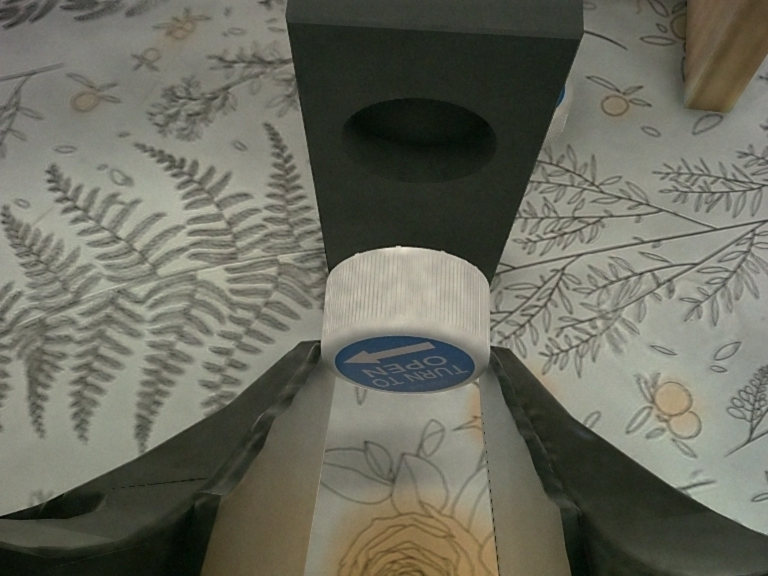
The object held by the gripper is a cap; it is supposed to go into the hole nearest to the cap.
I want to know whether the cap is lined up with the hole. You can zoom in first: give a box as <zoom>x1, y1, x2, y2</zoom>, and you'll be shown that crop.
<zoom>190, 50, 590, 450</zoom>
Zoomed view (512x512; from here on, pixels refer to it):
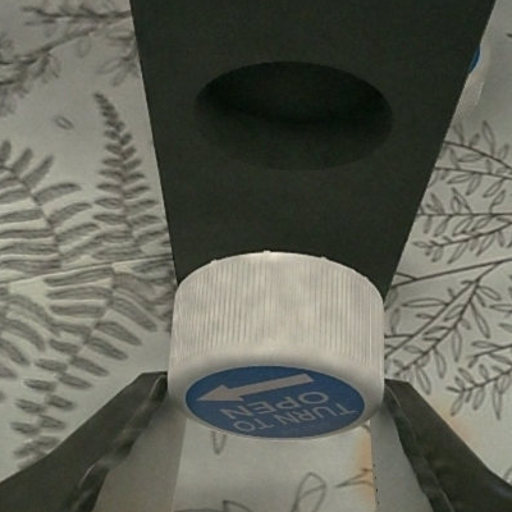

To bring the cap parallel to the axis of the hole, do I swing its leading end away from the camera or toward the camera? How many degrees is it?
Toward, 8°

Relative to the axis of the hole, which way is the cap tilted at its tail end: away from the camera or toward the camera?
Toward

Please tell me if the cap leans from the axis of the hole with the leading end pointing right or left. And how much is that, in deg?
Left, 1°

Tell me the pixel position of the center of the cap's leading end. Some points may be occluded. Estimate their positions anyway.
(278, 306)

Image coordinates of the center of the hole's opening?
(292, 121)

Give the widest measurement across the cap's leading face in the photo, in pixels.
208 px

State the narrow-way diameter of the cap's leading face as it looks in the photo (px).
102 px

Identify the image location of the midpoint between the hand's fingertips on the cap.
(277, 341)

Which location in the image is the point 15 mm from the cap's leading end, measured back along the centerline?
(274, 401)

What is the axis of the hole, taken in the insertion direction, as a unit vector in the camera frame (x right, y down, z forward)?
[0.07, -0.93, 0.36]

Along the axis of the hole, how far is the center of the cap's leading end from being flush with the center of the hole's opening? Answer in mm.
31.3 mm

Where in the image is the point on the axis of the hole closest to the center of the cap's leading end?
(280, 307)

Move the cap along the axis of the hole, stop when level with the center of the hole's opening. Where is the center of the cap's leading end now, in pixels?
(290, 120)

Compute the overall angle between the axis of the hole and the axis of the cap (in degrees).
8°
